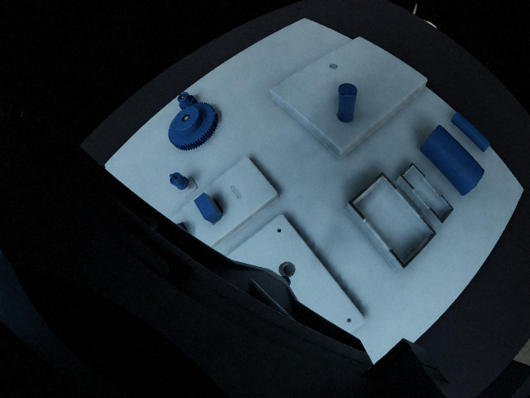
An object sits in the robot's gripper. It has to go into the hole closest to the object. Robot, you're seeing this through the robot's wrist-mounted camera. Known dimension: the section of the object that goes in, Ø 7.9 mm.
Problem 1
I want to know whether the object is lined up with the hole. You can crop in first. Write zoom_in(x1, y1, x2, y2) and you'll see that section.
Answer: zoom_in(250, 220, 350, 320)
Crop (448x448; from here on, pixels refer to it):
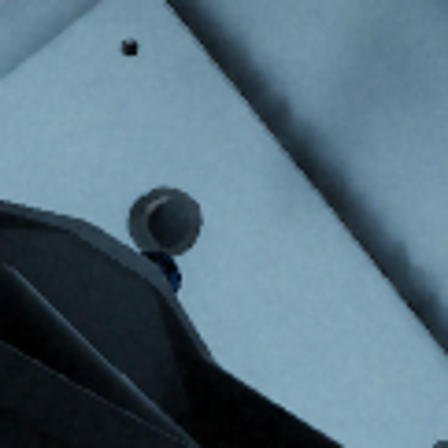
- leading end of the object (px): x=155, y=278
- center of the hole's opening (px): x=164, y=223
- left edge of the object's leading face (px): x=129, y=278
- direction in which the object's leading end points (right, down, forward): [0.48, 0.24, 0.84]
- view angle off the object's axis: 25°

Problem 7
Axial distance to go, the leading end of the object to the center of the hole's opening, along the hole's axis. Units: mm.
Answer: Unclear from nearly end-on: probably 18 to 37 mm. A look from the side would help.
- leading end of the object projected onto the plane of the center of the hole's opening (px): x=185, y=270

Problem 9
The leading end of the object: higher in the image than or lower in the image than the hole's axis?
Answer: lower
